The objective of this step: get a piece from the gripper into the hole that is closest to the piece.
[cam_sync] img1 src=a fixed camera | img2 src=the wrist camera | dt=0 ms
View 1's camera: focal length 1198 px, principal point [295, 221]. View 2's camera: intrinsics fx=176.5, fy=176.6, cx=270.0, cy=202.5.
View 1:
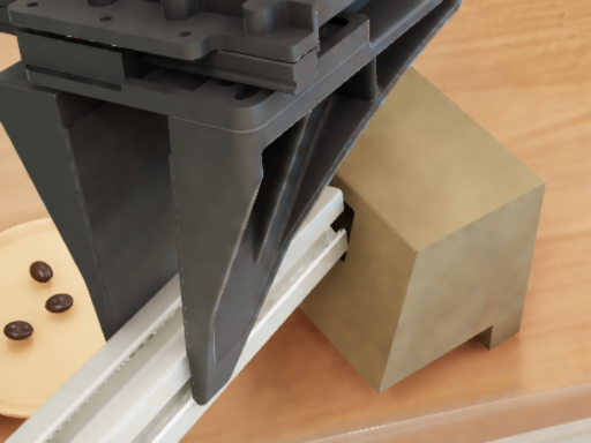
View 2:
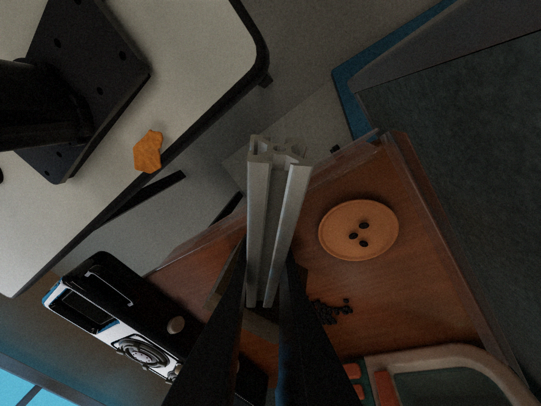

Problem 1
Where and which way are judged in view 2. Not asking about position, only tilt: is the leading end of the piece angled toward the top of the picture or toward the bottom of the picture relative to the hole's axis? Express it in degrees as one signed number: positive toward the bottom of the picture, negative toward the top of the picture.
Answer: +2.4
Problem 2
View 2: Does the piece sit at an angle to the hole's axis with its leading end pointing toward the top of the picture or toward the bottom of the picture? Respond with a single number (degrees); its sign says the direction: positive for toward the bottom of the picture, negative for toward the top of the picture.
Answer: +2.4
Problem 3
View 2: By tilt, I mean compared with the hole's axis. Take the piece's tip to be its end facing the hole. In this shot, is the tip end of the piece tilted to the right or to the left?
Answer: It's tilted to the right.
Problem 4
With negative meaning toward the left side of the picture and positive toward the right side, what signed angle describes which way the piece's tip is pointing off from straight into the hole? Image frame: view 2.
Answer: +21.0°
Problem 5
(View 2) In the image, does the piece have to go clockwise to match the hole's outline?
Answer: Yes.
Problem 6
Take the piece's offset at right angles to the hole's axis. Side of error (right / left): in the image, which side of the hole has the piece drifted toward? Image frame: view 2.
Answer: Left
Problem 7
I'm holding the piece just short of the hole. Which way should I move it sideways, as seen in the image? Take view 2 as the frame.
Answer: Right.
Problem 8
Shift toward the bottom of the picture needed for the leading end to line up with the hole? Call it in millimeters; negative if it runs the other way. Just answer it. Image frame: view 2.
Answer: -4.2
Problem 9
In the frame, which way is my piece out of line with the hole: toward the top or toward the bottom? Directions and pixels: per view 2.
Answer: bottom
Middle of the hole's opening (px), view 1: [325, 213]
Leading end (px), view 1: [312, 212]
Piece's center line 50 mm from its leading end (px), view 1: [213, 316]
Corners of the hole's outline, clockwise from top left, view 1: [306, 162], [355, 211], [344, 263], [297, 215]
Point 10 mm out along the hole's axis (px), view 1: [298, 227]
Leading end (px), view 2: [259, 293]
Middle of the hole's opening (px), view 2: [259, 291]
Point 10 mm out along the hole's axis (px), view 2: [263, 287]
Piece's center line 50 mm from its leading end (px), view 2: [263, 265]
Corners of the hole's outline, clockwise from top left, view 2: [252, 274], [272, 285], [266, 309], [243, 298]
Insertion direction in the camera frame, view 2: [-0.45, 0.63, 0.64]
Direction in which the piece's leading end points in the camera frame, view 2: [-0.09, 0.73, 0.68]
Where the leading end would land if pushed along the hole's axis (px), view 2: [256, 295]
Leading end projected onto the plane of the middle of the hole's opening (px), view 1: [329, 204]
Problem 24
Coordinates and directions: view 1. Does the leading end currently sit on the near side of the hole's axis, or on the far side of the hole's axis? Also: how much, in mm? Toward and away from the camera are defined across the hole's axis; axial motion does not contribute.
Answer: Near side, 4.2 mm
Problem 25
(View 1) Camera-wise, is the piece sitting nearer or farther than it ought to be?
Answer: nearer
